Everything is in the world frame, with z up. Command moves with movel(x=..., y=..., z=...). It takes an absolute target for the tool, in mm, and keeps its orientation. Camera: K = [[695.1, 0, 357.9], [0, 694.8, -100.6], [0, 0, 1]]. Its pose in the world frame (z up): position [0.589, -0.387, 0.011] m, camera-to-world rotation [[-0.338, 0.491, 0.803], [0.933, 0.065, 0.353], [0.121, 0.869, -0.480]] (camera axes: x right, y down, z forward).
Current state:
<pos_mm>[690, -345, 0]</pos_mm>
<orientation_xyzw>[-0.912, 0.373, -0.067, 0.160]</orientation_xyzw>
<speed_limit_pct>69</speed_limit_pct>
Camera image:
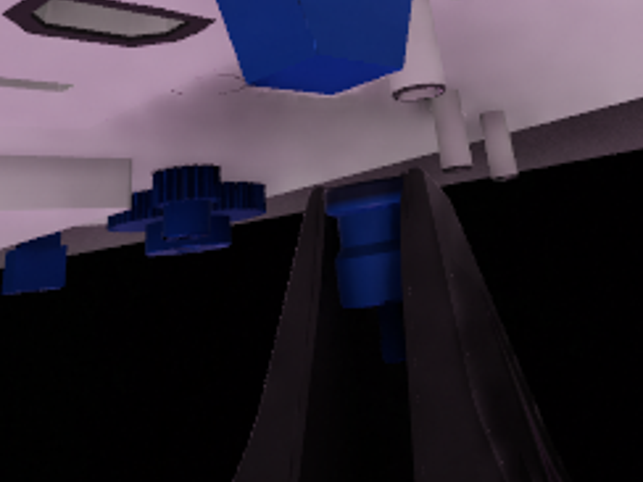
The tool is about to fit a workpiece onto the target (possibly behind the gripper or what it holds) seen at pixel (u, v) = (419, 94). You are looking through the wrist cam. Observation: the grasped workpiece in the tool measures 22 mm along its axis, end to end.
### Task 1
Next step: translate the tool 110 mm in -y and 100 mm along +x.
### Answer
movel(x=790, y=-455, z=0)
